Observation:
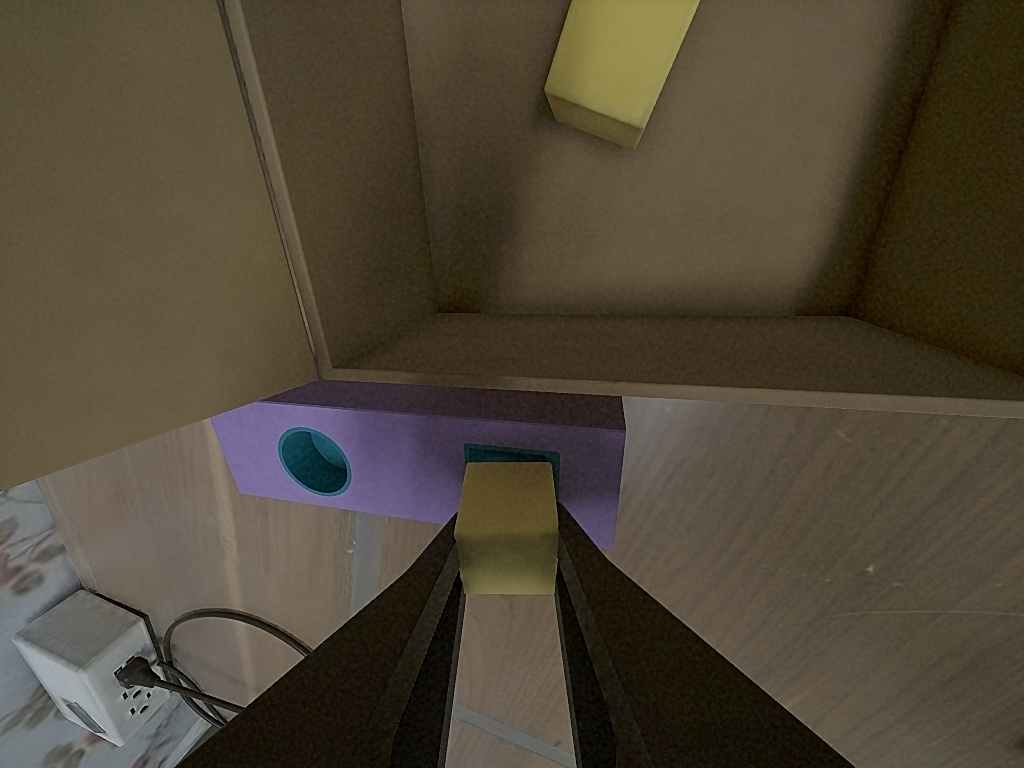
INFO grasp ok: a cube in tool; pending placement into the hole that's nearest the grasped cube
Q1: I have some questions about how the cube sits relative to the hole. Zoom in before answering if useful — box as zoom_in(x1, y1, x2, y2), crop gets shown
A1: zoom_in(430, 380, 630, 580)
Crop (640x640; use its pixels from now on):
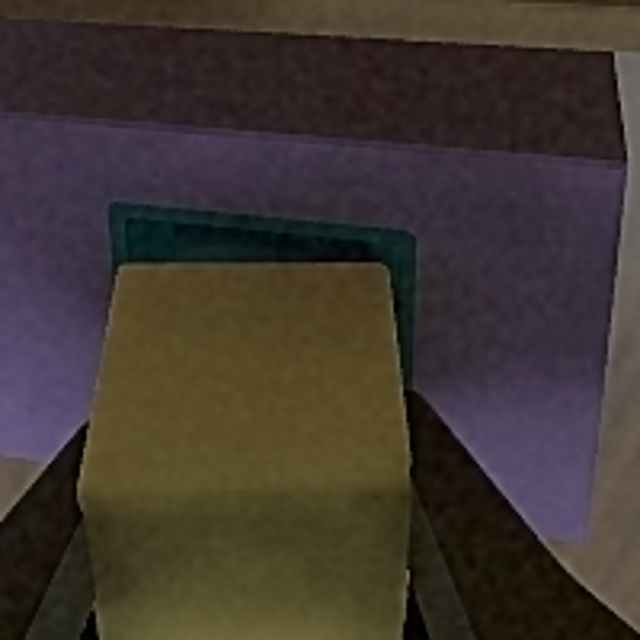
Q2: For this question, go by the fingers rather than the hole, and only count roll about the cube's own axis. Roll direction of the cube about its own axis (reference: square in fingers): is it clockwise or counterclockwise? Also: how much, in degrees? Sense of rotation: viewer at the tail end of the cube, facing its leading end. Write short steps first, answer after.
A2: Across its leading end, its midline runs from (127, 357) to (384, 357)
Square in the fingers, that would run from (127, 358) to (384, 357)
So it's rolled about 0°
Answer: 0°
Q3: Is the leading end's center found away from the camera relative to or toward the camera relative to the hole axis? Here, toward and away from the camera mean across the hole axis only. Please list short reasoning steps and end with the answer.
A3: Leading end at (255, 357), hole at (261, 343)
Gap along the axis ≈ 4.8 mm
Pushed straight in, it lands at (265, 327)
Its miss has a component of 17.0 px toward the camera
Scale that way ≈ 7.48 px/mm
Offset = 17.0 / 7.48 = 2.3 mm
Answer: toward
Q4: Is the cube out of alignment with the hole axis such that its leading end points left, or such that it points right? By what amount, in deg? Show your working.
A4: Leading end at (255, 357)
20 mm back along its center line: (250, 535)
If it were straight, that would be at (202, 513)
The difference has a component of 53.0 px right
At about 11.89 px/mm, that's 53.0 / 11.89 = 4.5 mm
Its tail end leans asin(4.5 / 20) = 13° that way, so its leading end points left
Answer: 13° left
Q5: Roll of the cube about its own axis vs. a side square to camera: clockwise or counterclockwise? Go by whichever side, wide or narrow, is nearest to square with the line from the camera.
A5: counterclockwise
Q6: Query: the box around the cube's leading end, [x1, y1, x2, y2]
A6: [117, 259, 388, 445]
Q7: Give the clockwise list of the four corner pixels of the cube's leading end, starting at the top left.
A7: (117, 259), (388, 259), (379, 445), (136, 445)
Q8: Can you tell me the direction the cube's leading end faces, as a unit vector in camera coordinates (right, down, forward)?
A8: [0.02, -0.49, 0.87]
